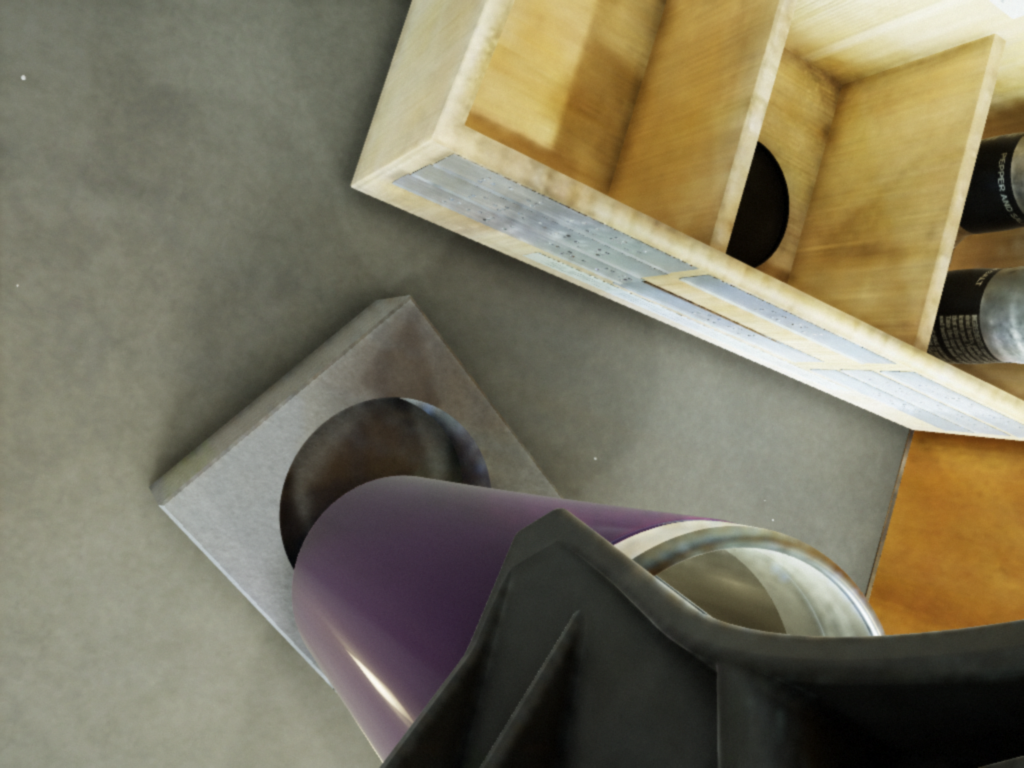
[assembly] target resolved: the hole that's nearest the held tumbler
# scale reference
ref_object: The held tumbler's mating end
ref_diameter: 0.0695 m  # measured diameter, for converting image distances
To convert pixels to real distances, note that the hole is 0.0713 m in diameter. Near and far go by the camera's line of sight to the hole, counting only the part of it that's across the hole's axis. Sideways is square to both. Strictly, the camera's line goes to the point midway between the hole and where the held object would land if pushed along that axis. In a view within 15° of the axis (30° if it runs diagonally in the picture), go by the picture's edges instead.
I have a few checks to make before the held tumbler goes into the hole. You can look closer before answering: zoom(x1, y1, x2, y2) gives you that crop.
zoom(0, 178, 590, 768)
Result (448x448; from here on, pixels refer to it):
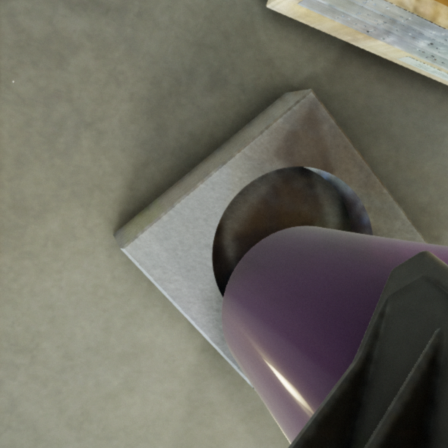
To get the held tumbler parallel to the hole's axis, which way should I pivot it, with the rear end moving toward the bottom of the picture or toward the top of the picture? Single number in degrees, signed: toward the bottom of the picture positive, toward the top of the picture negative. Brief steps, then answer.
Leading end at [300, 305]
50 mm back along its center line: [348, 335]
If it were straight, that would be at [346, 339]
The difference has a component of 4.0 px toward the top of the picture
At about 2.93 px/mm, that's 4.0 / 2.93 = 1.4 mm
Its rear end leans asin(1.4 / 50) = 2° that way, so its leading end points toward the bottom of the picture
So: 2
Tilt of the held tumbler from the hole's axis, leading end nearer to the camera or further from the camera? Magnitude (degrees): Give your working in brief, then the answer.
If it were straight, the held tumbler would be seen about 24° from end-on
It's seen about 24° from end-on
Its rear end leans 24 - 24 = 0°
So: 0°
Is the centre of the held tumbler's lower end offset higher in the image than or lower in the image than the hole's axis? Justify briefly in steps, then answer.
Leading end at [300, 305], hole at [297, 250]
Gap along the axis ≈ 5.7 mm
Pushed straight in, it lands at [296, 302]
Its miss has a component of 44.6 px toward the bottom of the picture
Scale that way ≈ 2.41 px/mm
Offset = 44.6 / 2.41 = 18.5 mm
So: lower
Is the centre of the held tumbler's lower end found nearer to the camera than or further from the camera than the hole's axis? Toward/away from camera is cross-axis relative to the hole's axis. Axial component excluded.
further
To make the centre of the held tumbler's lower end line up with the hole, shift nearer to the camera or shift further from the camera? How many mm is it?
12.5 mm nearer
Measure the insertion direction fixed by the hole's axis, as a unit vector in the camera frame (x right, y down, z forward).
[-0.44, -0.04, 0.90]
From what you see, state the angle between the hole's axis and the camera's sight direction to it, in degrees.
21
